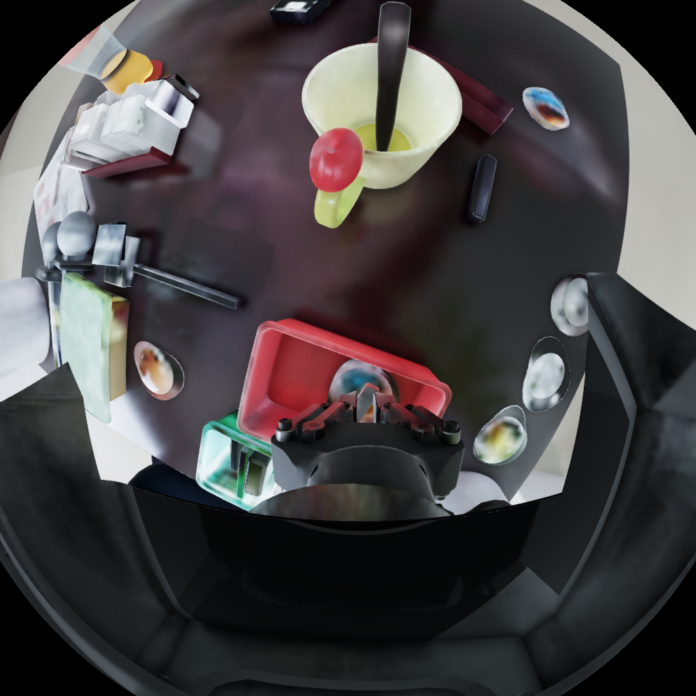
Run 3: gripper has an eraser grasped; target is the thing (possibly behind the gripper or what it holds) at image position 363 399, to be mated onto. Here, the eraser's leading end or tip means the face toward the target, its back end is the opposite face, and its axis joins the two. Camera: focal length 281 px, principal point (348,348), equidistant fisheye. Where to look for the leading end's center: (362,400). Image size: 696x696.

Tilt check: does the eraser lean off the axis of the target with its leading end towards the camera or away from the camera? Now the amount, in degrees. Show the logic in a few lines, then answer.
Leading end at (362,400)
10 mm back along its center line: (362,406)
If it were straight, that would be at (362,405)
The difference has a component of 0.6 px away from the camera
At about 1.08 px/mm, that's 0.6 / 1.08 = 0.6 mm
Its back end leans asin(0.6 / 10) = 3° that way, so its leading end points towards the camera
Final answer: 3 degrees towards
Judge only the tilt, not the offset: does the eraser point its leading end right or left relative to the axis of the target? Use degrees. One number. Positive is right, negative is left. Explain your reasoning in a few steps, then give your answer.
Leading end at (362,400)
10 mm back along its center line: (362,406)
If it were straight, that would be at (362,405)
The difference has a component of 0.0 px left
At about 1.21 px/mm, that's 0.0 / 1.21 = 0.0 mm
Its back end leans asin(0.0 / 10) = 0° that way
Final answer: 0
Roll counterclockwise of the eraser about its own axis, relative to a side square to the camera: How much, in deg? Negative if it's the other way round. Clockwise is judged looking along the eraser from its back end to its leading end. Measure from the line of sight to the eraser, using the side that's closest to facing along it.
-27
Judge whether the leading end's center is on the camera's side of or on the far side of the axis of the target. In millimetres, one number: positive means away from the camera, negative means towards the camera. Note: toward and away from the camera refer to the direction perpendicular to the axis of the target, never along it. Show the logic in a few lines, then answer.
Leading end at (362,400), target at (363,399)
Gap along the axis ≈ 3.8 mm
Pushed straight on, it lands at (363,398)
Its miss has a component of 0.3 px towards the camera
Scale that way ≈ 1.04 px/mm
Offset = 0.3 / 1.04 = 0.3 mm
Final answer: -0.3
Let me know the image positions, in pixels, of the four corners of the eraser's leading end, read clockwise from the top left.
(366,381), (379,387), (359,418), (347,413)
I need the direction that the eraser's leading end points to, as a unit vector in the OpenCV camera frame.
[0.07, -0.29, 0.95]
